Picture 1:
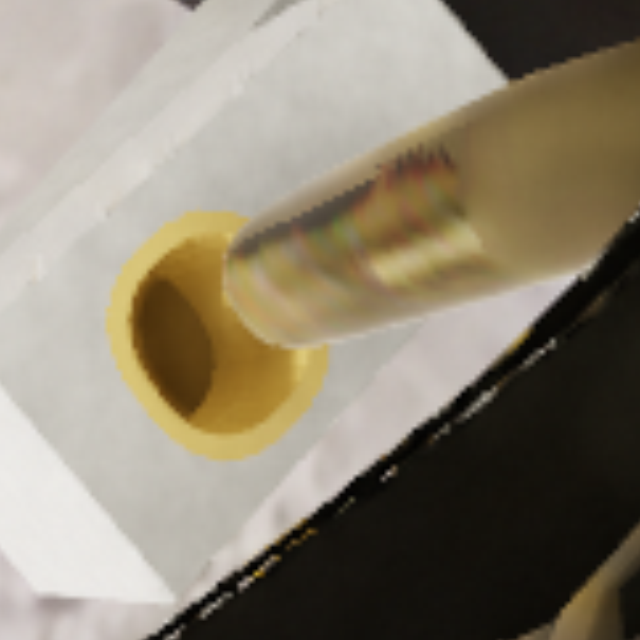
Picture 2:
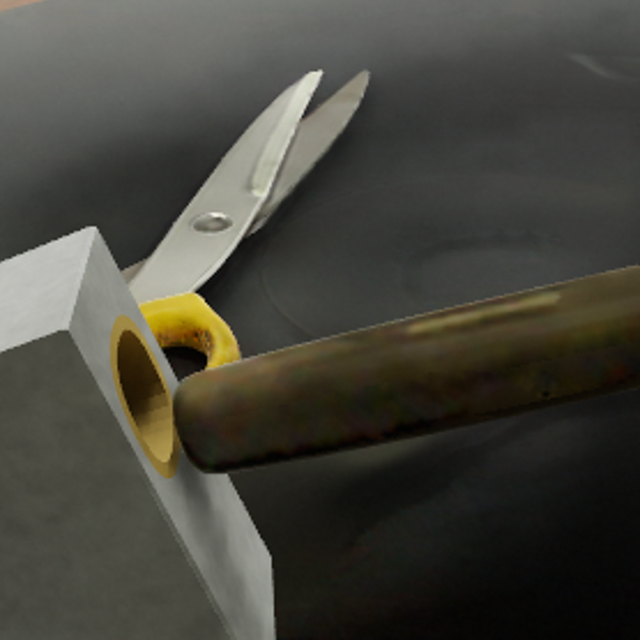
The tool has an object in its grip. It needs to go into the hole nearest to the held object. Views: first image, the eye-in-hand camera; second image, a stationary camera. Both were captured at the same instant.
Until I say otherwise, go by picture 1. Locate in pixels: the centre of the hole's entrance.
(221, 332)
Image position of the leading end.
(274, 280)
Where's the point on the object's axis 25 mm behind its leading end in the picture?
(408, 230)
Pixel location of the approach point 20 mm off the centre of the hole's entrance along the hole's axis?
(306, 309)
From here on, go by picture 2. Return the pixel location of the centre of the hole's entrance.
(145, 393)
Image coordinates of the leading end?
(181, 428)
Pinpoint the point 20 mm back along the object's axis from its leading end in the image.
(355, 389)
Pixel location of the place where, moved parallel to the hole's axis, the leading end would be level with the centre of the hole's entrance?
(167, 433)
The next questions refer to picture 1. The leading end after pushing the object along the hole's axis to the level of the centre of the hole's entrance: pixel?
(267, 282)
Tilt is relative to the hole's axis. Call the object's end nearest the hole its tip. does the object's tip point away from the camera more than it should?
no
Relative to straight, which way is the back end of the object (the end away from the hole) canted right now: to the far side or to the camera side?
Far side
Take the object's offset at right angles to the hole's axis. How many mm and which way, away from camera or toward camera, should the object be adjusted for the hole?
5.1 mm toward the camera.
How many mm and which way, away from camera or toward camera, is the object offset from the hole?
5.1 mm away from the camera.
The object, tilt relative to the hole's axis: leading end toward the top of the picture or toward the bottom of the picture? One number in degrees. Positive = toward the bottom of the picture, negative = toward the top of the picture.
+2
